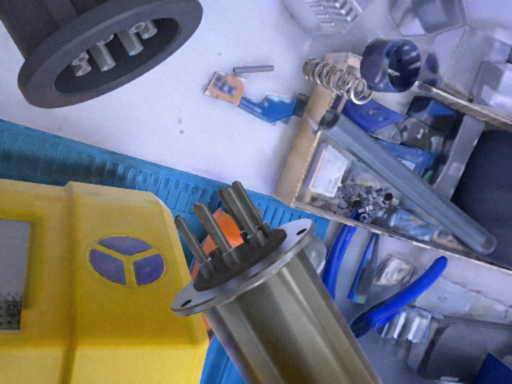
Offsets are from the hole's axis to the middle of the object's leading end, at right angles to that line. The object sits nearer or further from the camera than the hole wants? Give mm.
Further, 7.4 mm.
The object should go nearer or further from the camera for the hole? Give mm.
Nearer, 7.4 mm.
